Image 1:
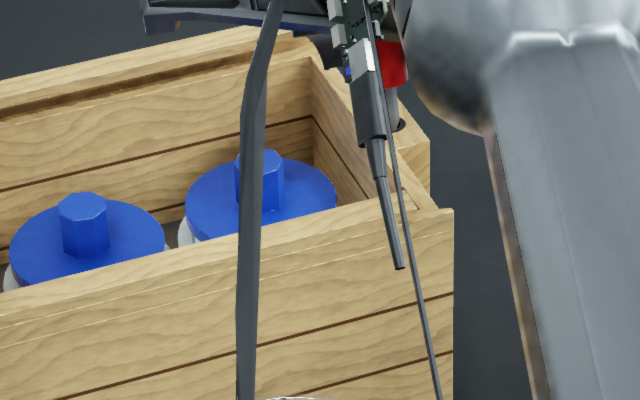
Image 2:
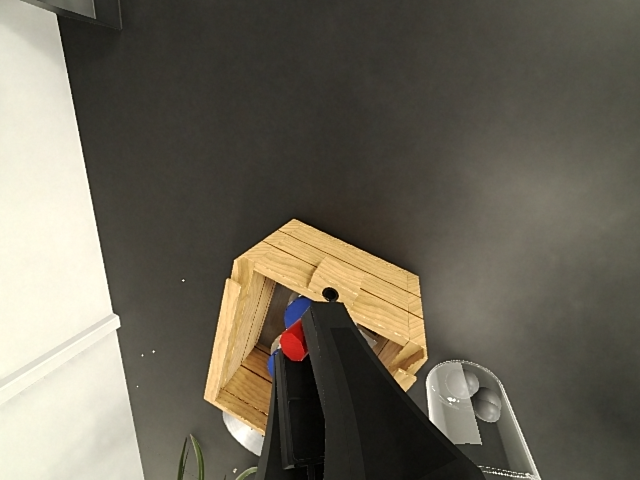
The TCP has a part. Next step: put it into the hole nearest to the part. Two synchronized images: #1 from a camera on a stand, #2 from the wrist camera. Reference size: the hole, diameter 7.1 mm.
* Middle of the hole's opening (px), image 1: (390, 124)
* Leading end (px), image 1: (392, 130)
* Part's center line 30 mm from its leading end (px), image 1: (383, 49)
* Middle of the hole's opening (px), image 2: (330, 294)
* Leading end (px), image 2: (337, 303)
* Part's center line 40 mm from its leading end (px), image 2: (299, 339)
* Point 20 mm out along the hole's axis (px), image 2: (320, 314)
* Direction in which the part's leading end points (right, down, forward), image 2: [0.53, -0.23, 0.82]
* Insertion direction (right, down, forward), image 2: [0.31, -0.36, 0.88]
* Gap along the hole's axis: 2 mm
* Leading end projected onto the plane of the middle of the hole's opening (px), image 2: (338, 301)
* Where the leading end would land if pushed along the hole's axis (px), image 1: (392, 134)

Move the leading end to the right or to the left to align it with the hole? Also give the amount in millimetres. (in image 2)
Left, 6 mm

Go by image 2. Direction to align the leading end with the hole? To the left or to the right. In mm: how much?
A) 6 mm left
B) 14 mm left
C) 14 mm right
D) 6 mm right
A

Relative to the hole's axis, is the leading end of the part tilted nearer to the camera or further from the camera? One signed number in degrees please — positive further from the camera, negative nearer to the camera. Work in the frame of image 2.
0.9

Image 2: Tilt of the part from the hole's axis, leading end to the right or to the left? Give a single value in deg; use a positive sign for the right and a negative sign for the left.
15.3

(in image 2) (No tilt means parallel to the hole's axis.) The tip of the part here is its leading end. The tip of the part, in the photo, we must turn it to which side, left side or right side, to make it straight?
left

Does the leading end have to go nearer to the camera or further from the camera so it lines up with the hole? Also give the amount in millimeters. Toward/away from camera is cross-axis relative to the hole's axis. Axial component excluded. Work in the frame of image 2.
Nearer, 2 mm

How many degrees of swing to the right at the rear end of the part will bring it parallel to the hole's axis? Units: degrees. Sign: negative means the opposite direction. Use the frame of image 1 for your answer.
5.2

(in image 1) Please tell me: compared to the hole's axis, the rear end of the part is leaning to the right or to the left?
Left
